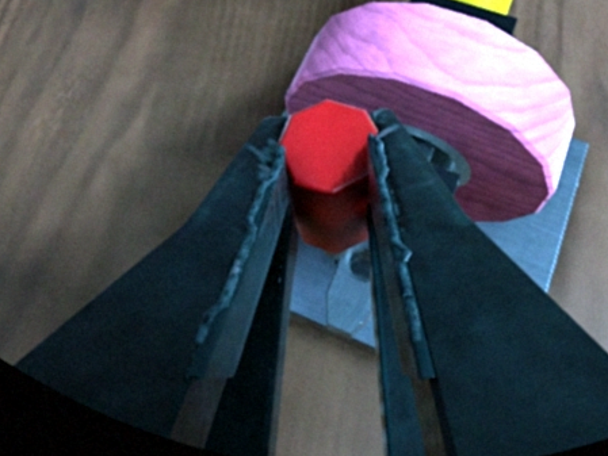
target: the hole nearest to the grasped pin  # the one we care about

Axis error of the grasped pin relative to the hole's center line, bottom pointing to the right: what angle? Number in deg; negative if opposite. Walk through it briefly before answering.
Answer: Bottom at [336, 254]
50 mm back along its center line: [330, 163]
If it were straight, that would be at [337, 161]
The difference has a component of 6.3 px to the left
At about 6.43 px/mm, that's 6.3 / 6.43 = 1.0 mm
Its back end leans asin(1.0 / 50) = 1° that way, so its bottom points to the right
Final answer: 1
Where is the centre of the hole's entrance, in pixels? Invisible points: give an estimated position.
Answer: [364, 262]
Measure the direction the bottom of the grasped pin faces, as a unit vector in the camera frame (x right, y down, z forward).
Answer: [0.08, 0.45, 0.89]
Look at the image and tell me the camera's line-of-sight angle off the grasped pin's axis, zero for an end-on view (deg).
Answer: 16°
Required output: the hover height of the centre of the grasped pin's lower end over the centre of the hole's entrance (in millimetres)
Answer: 6.5 mm
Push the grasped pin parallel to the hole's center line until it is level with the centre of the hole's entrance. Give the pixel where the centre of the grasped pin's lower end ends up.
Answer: [336, 262]
